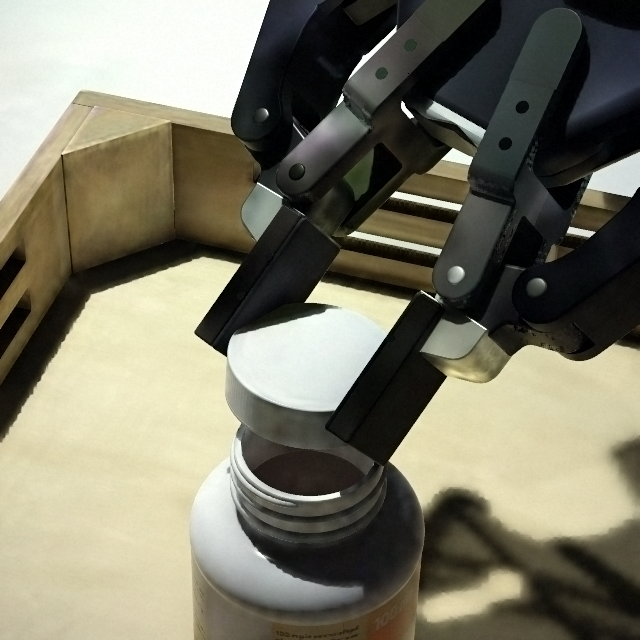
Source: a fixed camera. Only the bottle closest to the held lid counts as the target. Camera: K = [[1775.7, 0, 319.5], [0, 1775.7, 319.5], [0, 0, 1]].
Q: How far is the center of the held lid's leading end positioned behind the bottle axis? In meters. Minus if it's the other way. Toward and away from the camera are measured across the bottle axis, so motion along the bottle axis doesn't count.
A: 0.0126
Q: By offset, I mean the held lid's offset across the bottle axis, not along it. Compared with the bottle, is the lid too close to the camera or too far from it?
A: Too far
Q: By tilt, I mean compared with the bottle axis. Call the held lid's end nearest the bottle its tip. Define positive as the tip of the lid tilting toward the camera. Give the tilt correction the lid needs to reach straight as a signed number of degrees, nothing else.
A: -4
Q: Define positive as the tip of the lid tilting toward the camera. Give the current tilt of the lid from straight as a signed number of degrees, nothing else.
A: 4
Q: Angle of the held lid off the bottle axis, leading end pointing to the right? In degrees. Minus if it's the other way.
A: -3
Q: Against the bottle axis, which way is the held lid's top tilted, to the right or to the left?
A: Right
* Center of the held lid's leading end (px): [310, 392]
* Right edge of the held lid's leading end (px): [396, 397]
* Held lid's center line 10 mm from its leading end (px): [313, 359]
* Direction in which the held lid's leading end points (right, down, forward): [-0.07, 0.79, 0.61]
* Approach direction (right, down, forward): [-0.02, 0.75, 0.66]
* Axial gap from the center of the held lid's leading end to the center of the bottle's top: 0.0048 m
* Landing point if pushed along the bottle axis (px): [310, 407]
